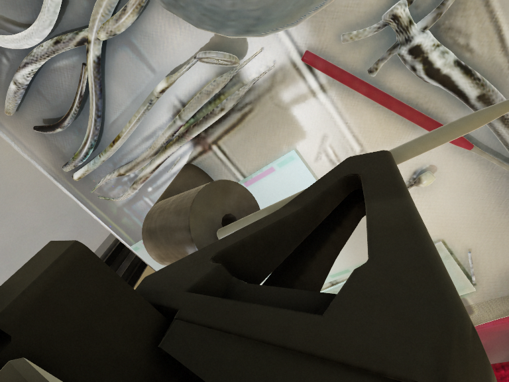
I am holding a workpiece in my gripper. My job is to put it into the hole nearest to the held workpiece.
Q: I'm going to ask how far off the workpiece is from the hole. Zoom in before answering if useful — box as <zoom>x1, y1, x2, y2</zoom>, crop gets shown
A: <zoom>170, 170, 290, 290</zoom>
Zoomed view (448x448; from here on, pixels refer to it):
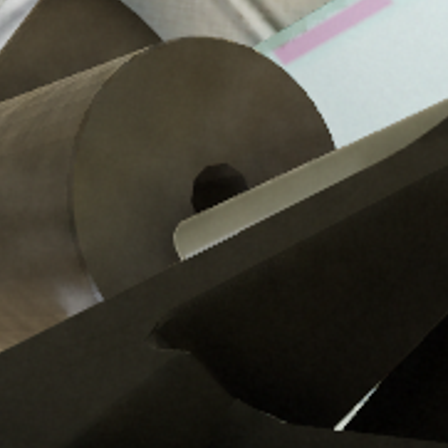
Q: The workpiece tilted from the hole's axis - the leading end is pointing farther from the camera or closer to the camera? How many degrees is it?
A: 31° closer
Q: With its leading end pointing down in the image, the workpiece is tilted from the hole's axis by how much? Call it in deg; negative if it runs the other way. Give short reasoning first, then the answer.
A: Leading end at (186, 248)
20 mm back along its center line: (355, 171)
If it were straight, that would be at (305, 233)
The difference has a component of 54.4 px up in the image
At about 10.64 px/mm, that's 54.4 / 10.64 = 5.1 mm
Its back end leans asin(5.1 / 20) = 15° that way, so its leading end points down in the image
Answer: 15
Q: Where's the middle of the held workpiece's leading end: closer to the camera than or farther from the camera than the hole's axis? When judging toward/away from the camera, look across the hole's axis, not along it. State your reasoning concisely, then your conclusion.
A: Leading end at (186, 248), hole at (221, 198)
Gap along the axis ≈ 2.1 mm
Pushed straight in, it lands at (175, 249)
Its miss has a component of 52.7 px closer to the camera
Scale that way ≈ 7.86 px/mm
Offset = 52.7 / 7.86 = 6.7 mm
Answer: closer
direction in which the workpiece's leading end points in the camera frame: [-0.86, 0.42, 0.28]
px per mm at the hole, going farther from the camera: 7.6
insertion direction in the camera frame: [-0.62, 0.17, 0.76]
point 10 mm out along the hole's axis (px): (276, 188)
